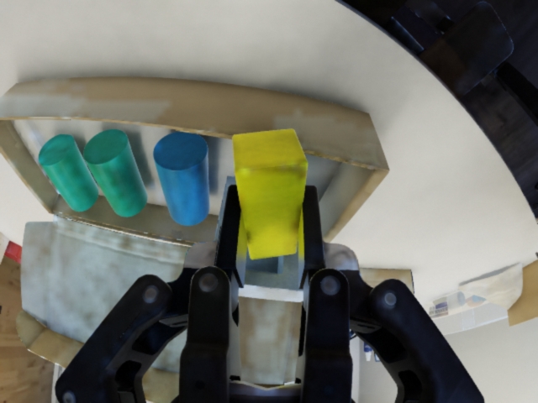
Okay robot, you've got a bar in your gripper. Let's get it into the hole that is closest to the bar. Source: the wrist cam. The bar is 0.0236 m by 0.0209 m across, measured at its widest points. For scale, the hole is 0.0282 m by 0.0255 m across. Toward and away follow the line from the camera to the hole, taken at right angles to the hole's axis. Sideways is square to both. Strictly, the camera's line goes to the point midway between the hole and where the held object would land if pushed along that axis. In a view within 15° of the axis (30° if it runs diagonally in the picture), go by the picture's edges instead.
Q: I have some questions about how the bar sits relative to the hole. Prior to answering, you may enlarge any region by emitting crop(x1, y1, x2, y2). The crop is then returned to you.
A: crop(120, 100, 350, 330)
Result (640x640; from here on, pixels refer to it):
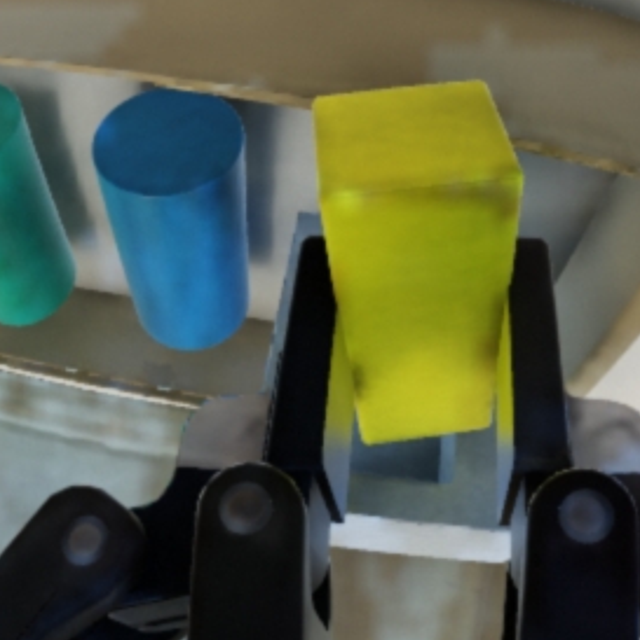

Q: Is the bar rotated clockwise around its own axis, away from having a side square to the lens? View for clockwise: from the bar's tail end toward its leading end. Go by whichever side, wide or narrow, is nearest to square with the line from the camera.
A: no

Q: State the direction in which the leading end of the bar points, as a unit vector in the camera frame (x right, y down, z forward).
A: [0.02, 0.64, 0.76]

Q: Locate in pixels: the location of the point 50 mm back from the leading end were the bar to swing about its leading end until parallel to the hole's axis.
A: [491, 228]

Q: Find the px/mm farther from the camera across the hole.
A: 4.4

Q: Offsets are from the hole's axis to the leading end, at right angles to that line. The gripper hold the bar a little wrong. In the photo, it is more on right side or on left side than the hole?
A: Right side

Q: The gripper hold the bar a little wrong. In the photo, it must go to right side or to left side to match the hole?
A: Left side

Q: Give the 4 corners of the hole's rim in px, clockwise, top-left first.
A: [328, 353], [458, 372], [453, 485], [312, 466]

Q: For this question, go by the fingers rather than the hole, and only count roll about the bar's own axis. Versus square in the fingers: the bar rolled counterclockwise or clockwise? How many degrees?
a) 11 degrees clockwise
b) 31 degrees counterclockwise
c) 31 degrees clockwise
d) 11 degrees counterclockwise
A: d

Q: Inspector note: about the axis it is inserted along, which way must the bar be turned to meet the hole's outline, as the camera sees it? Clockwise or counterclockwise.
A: clockwise

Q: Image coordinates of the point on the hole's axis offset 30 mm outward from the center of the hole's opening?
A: [415, 351]

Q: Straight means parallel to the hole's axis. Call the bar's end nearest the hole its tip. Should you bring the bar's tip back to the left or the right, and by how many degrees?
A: The left, 13°

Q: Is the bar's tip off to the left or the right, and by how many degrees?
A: The right, 13°

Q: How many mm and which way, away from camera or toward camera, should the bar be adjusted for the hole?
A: 1.6 mm toward the camera.

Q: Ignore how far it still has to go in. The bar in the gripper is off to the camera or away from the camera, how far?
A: Away from the camera, 1.6 mm.

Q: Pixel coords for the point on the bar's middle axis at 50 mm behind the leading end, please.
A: [412, 191]

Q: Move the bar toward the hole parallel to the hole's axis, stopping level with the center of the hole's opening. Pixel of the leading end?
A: [406, 417]

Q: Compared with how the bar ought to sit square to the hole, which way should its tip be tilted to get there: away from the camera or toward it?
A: Away from the camera

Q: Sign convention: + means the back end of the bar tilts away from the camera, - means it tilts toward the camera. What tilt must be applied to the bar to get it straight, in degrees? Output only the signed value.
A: -2

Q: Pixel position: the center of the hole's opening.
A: [389, 418]
